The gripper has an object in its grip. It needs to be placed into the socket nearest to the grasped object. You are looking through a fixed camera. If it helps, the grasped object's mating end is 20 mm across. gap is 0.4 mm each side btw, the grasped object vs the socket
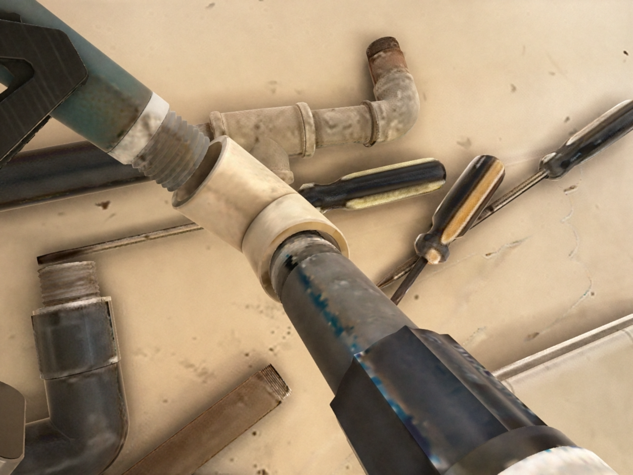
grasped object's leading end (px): [188, 164]
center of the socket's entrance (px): [198, 170]
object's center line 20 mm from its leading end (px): [129, 121]
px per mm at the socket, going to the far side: 0.9
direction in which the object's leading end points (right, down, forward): [0.68, 0.51, 0.53]
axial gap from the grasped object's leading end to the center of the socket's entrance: 3 mm
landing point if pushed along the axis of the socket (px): [198, 171]
